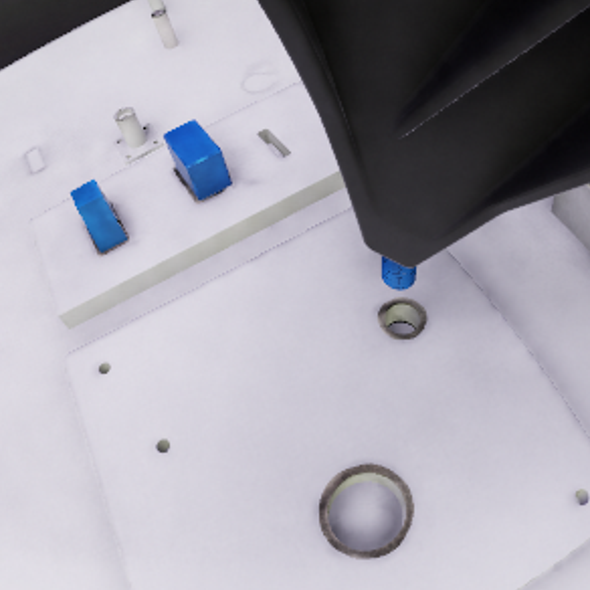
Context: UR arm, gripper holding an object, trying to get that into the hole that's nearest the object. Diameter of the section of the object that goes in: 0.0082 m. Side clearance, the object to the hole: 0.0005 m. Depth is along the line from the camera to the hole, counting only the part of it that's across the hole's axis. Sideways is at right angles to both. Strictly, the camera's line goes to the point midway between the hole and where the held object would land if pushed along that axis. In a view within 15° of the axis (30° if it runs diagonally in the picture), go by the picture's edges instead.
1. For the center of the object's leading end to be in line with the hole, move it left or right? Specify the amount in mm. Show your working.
Lower end at (398, 276), hole at (402, 318)
Gap along the axis ≈ 16.3 mm
Pushed straight in, it lands at (396, 314)
Its miss has a component of 6.2 px left
Scale that way ≈ 3.8 px/mm
Offset = 6.2 / 3.8 = 1.6 mm
Answer: Right, 1.6 mm
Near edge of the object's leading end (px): (397, 291)
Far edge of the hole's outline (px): (403, 302)
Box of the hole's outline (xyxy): [384, 302, 420, 334]
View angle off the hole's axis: 32 degrees
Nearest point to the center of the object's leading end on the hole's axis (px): (405, 280)
